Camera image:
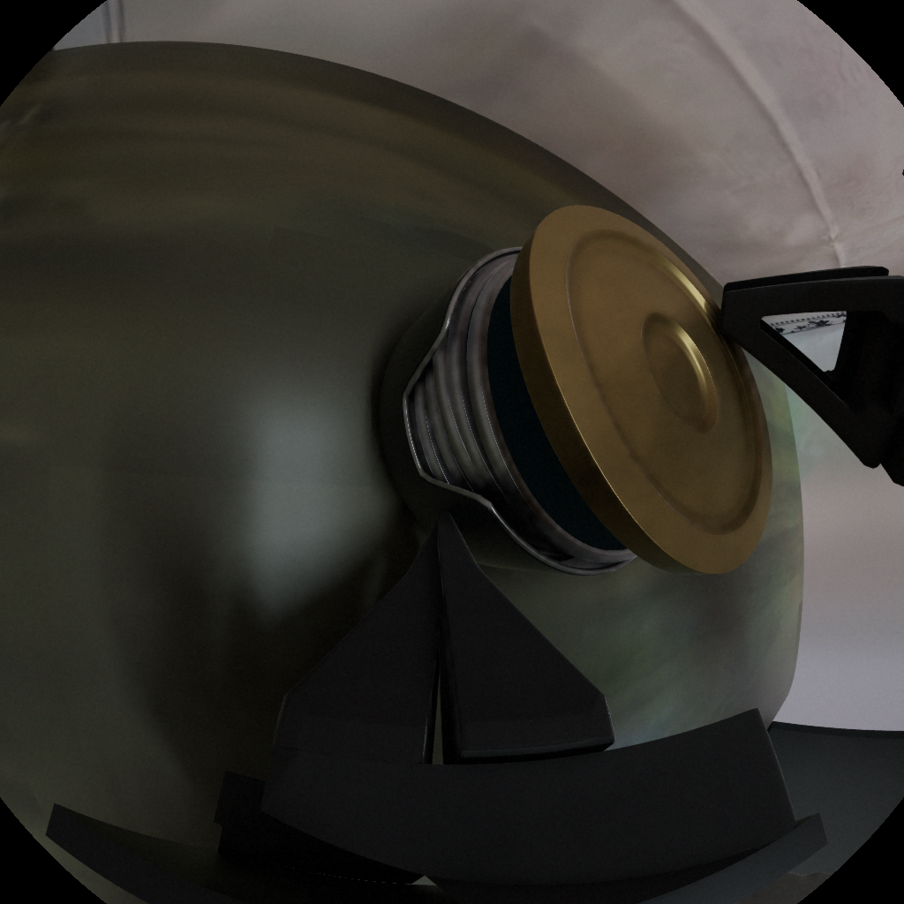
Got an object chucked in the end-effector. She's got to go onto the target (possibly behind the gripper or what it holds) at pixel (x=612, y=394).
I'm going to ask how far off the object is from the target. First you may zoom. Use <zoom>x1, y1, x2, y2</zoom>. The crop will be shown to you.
<zoom>270, 110, 820, 660</zoom>
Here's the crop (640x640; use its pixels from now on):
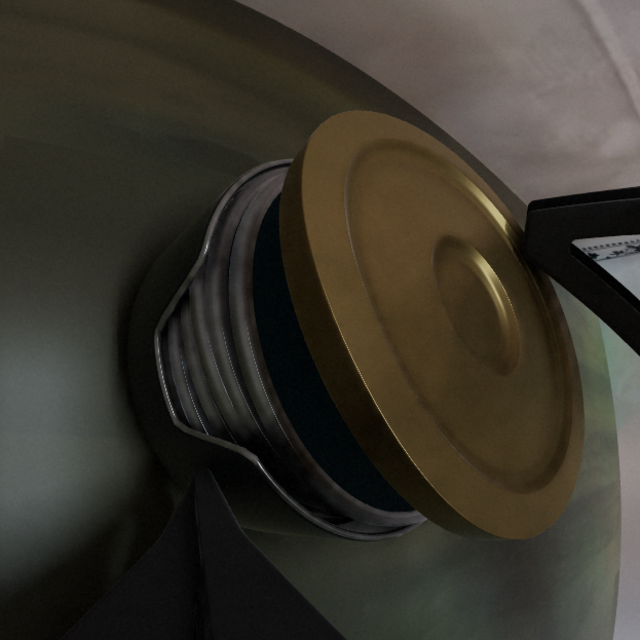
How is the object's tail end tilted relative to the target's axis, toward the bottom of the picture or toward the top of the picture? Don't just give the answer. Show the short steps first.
Leading end at (462, 311)
10 mm back along its center line: (493, 295)
If it were straight, that would be at (496, 299)
The difference has a component of 5.3 px toward the top of the picture
At about 4.25 px/mm, that's 5.3 / 4.25 = 1.2 mm
Its tail end leans asin(1.2 / 10) = 7° that way, so its leading end points toward the bottom of the picture
Answer: up
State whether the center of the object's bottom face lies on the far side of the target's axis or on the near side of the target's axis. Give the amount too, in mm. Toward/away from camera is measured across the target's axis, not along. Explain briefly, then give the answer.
Leading end at (462, 311), target at (398, 330)
Gap along the axis ≈ 21.8 mm
Pushed straight on, it lands at (397, 333)
Its miss has a component of 2.0 px to the near side
Scale that way ≈ 1.94 px/mm
Offset = 2.0 / 1.94 = 1.0 mm
Answer: 1.0 mm to the near side
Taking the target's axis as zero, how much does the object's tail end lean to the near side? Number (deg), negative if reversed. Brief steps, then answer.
Leading end at (462, 311)
10 mm back along its center line: (493, 295)
If it were straight, that would be at (496, 299)
The difference has a component of 0.7 px to the near side
At about 1.4 px/mm, that's 0.7 / 1.4 = 0.5 mm
Its tail end leans asin(0.5 / 10) = 3° that way, so its leading end points to the far side
Answer: 3
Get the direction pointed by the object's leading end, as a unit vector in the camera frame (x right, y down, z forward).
[-0.41, 0.27, 0.87]
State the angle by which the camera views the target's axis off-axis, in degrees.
56
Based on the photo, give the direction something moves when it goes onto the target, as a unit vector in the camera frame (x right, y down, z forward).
[-0.49, 0.17, 0.85]
